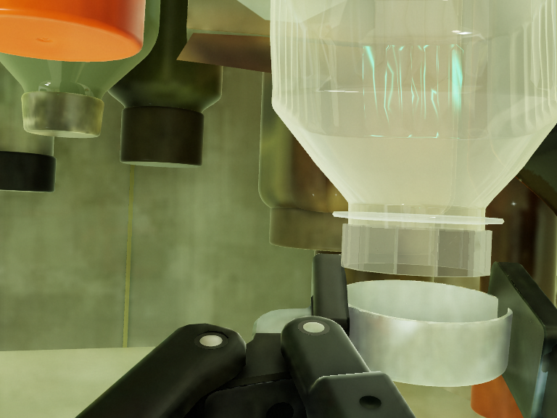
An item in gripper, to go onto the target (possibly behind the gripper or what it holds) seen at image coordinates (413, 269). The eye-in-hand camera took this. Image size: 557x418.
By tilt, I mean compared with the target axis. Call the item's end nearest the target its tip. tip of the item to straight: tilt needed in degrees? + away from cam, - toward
+7°
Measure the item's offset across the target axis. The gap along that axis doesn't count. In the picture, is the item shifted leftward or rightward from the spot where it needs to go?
It's shifted rightward.
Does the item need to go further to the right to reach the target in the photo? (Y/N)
N
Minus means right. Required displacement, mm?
2.2 mm
